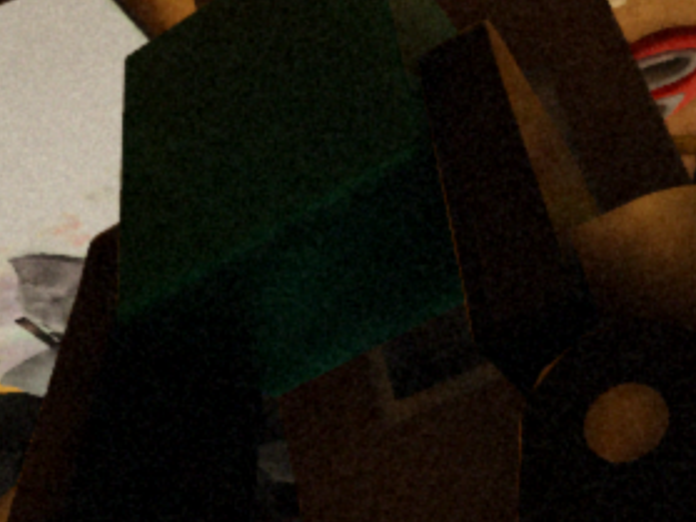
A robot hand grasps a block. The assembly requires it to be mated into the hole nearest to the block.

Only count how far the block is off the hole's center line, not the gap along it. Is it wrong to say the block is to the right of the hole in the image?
Yes

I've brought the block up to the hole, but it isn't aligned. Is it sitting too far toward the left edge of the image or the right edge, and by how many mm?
The left edge, 2.9 mm

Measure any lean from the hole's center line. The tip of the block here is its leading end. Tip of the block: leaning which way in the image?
Right

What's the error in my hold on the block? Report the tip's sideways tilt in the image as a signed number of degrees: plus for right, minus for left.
9°

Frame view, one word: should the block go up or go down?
up

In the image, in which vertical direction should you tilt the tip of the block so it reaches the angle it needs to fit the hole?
Up
